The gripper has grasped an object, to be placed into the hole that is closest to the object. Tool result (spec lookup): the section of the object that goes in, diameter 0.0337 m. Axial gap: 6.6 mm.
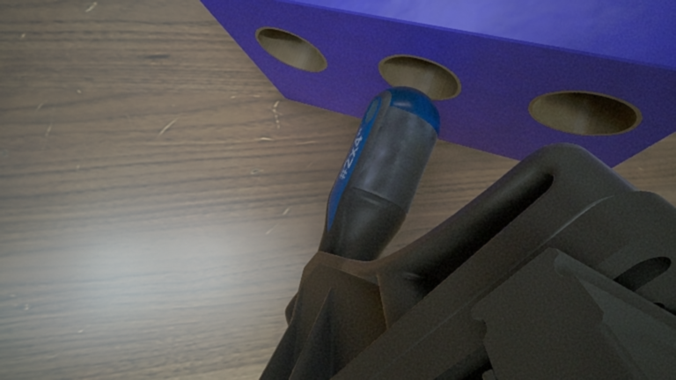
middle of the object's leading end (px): [413, 94]
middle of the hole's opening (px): [418, 79]
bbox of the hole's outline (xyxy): [381, 56, 457, 98]
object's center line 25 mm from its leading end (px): [393, 143]
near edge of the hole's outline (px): [425, 60]
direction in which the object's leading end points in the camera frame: [0.39, -0.91, 0.16]
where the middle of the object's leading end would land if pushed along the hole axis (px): [418, 81]

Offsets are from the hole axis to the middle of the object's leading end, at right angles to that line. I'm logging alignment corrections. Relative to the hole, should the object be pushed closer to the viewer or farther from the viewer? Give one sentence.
It should be pushed closer to the viewer.

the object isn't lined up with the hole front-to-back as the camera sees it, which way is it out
back, away from the camera

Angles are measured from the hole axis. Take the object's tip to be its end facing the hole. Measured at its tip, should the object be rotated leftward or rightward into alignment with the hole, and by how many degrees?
Leftward, 2.3°

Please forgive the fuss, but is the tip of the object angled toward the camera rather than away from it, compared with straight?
No

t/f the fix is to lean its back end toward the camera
false
